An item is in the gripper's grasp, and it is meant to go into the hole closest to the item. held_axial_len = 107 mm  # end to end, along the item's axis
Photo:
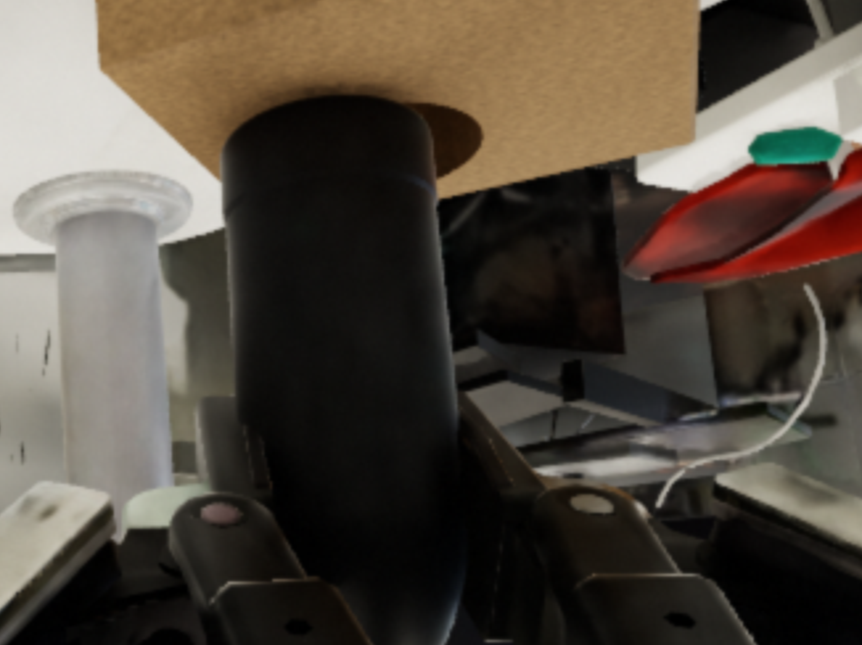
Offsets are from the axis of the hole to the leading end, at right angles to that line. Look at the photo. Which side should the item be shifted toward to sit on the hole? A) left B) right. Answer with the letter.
B

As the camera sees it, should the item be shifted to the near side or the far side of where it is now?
the far side

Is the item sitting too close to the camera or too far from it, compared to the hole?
Too close

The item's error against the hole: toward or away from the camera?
Toward
